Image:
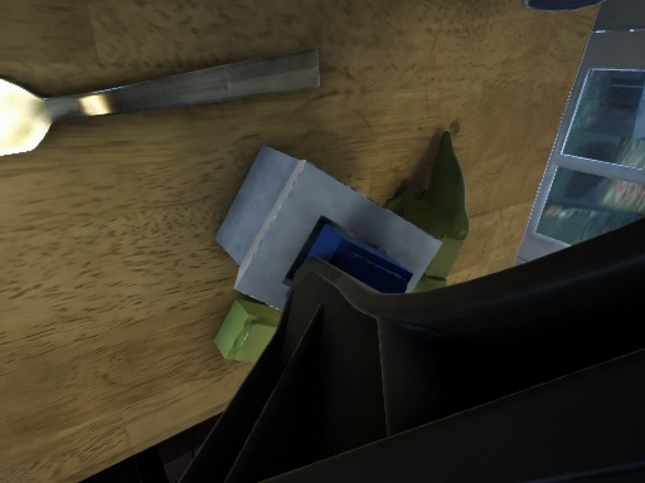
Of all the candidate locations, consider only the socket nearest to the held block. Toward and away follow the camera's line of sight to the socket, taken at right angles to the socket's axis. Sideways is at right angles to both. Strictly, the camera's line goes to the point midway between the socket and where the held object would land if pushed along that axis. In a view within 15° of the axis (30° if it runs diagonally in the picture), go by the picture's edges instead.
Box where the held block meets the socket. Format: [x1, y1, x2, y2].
[230, 150, 420, 340]
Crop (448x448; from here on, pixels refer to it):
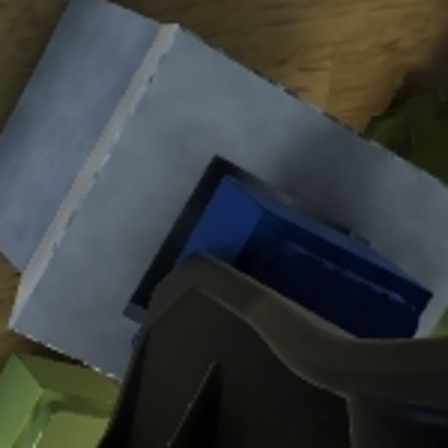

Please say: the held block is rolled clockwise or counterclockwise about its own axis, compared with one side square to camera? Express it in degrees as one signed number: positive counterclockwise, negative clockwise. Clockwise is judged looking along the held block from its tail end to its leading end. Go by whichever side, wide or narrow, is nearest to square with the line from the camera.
23.1

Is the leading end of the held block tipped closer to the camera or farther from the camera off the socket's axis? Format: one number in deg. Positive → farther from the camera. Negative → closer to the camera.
-8.0

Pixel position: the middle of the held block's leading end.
(257, 296)

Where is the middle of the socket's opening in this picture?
(247, 277)

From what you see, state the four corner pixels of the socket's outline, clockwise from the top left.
(215, 153), (371, 241), (277, 392), (121, 314)

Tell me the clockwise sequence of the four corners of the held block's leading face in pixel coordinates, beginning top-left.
(224, 173), (378, 251), (286, 405), (129, 343)

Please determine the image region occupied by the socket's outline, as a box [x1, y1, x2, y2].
[121, 153, 371, 392]

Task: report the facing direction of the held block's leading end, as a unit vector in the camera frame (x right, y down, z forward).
[-0.27, -0.30, 0.92]

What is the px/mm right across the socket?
5.6

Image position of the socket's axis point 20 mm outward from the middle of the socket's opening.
(270, 315)

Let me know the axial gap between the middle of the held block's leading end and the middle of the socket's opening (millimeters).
8.8 mm

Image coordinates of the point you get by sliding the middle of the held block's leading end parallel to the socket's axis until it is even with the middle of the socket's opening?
(248, 280)

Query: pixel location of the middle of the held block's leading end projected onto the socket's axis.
(257, 293)
